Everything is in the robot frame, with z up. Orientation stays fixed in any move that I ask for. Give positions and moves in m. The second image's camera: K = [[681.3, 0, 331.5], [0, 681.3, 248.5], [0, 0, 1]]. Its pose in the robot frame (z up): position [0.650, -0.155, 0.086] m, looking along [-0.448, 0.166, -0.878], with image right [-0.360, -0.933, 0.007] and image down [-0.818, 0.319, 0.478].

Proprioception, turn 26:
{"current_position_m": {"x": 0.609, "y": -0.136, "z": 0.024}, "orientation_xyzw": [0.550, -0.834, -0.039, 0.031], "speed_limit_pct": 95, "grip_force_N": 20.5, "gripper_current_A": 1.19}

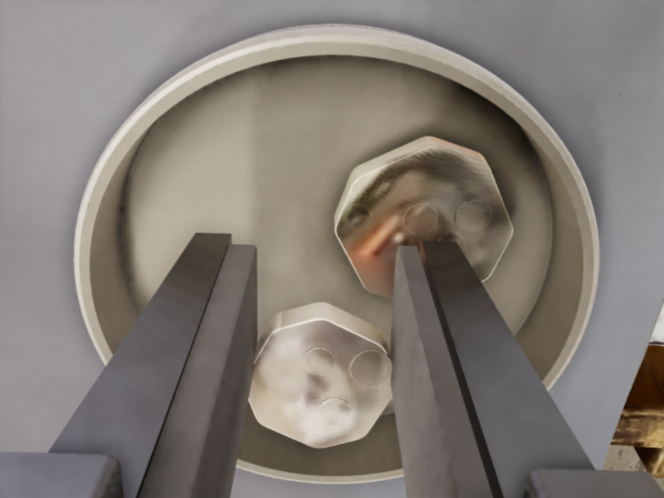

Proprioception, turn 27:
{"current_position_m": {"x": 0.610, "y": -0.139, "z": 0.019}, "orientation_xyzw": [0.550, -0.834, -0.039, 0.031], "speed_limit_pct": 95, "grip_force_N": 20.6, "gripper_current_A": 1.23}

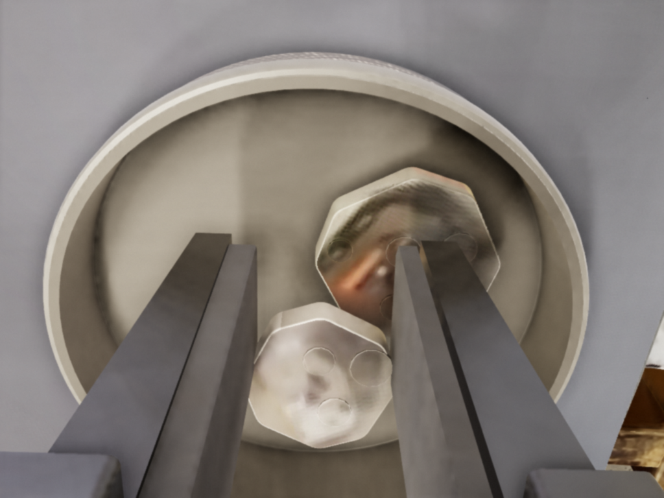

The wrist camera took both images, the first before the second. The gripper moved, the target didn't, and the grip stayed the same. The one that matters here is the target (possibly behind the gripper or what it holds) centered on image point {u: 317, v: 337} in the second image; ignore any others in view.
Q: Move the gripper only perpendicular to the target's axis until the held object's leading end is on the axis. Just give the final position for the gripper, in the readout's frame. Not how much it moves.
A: {"x": 0.611, "y": -0.139, "z": 0.019}
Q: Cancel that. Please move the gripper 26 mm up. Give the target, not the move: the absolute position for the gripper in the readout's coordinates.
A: {"x": 0.610, "y": -0.139, "z": 0.045}
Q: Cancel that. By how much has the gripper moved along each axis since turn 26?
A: {"x": 0.001, "y": -0.003, "z": -0.005}
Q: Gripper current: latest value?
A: 1.23 A
